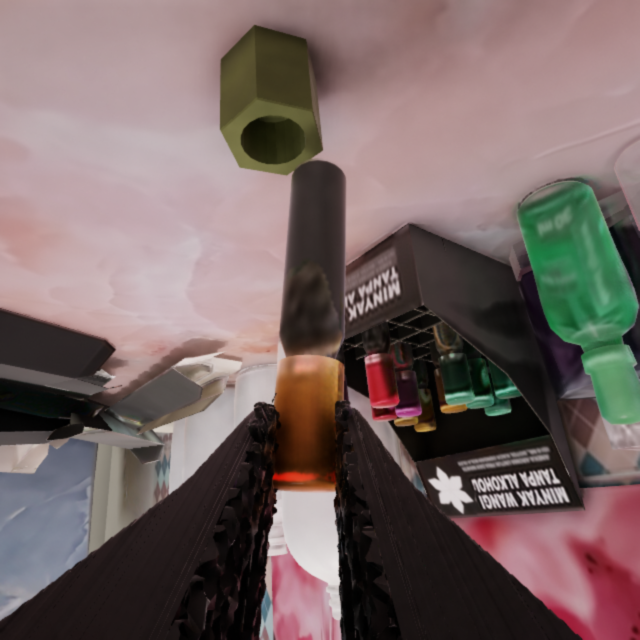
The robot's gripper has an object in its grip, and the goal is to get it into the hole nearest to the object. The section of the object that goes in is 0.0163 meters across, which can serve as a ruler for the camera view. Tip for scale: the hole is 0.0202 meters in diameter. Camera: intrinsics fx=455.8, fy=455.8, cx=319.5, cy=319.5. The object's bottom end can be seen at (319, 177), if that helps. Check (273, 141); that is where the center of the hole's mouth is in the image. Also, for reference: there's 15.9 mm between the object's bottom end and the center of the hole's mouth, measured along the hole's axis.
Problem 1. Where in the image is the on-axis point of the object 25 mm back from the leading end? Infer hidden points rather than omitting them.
(315, 248)

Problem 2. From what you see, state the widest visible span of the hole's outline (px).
66

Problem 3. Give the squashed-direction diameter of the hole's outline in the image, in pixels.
49

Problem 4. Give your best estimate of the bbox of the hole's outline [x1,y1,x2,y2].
[240, 115, 306, 164]

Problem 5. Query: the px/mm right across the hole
3.2

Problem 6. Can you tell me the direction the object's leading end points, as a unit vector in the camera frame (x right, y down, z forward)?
[0.04, -0.91, 0.42]

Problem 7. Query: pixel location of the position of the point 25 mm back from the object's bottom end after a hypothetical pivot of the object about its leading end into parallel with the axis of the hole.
(326, 249)

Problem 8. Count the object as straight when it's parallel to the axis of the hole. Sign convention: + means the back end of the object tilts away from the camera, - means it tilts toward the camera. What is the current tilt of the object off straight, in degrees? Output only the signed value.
-2

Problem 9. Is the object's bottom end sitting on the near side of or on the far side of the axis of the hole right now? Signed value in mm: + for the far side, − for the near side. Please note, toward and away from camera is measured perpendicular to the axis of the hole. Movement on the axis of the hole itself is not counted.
-1.1

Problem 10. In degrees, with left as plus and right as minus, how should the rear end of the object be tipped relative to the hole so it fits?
-7°

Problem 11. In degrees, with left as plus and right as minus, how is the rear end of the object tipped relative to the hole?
+7°

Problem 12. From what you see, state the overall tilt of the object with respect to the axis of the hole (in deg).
7
